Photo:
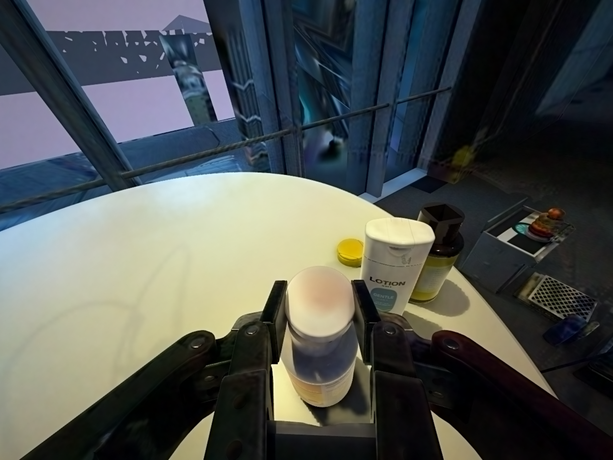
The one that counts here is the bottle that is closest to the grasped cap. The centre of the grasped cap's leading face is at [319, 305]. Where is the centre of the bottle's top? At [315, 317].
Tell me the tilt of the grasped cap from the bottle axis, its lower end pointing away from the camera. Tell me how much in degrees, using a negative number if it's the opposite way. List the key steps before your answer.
If it were straight, the grasped cap would be seen about 30° from end-on
It's seen about 20° from end-on
Its back end leans 30 - 20 = 10° closer to the camera, so its lower end points farther from the camera
Final answer: 10
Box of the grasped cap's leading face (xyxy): [286, 274, 354, 343]
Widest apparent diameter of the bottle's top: 56 px
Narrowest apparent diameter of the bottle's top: 53 px
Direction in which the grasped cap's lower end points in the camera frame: [0.08, 0.63, 0.77]
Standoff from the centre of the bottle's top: 13.0 mm
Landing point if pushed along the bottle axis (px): [320, 316]
